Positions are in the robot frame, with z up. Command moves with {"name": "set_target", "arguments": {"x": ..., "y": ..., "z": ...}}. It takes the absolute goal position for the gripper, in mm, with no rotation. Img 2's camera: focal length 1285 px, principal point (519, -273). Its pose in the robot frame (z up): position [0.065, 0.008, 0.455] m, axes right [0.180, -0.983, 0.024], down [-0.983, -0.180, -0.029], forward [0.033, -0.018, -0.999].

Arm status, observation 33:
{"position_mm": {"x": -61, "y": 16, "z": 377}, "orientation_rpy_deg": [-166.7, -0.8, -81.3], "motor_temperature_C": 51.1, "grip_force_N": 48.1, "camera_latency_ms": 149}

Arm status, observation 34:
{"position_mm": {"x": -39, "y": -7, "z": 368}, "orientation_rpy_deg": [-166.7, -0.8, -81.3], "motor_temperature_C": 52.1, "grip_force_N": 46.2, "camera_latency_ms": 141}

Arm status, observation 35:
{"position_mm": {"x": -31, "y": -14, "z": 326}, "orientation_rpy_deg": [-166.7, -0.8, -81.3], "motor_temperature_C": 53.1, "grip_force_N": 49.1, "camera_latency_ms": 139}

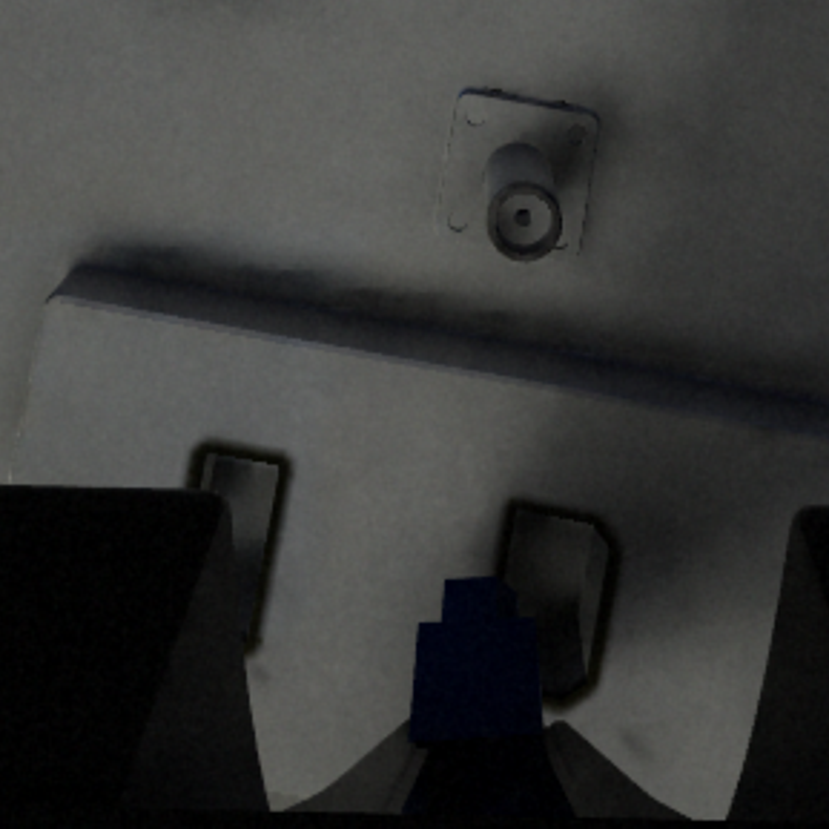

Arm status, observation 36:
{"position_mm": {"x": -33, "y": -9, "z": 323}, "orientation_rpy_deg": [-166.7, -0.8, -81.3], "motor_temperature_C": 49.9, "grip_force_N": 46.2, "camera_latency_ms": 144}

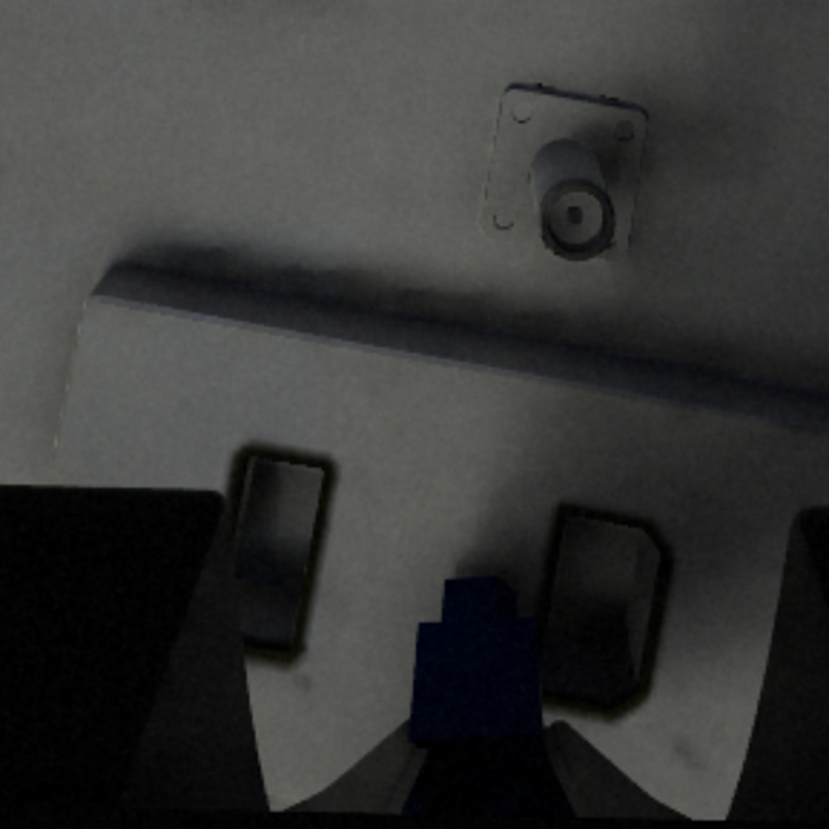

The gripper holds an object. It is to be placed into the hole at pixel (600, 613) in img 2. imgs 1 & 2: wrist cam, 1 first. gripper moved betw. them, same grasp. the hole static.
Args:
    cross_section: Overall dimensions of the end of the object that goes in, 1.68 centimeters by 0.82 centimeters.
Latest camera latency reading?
144 ms

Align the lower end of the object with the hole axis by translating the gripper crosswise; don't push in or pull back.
{"name": "set_target", "arguments": {"x": -28, "y": -21, "z": 323}}

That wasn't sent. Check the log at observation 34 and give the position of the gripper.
{"x": -39, "y": -7, "z": 368}
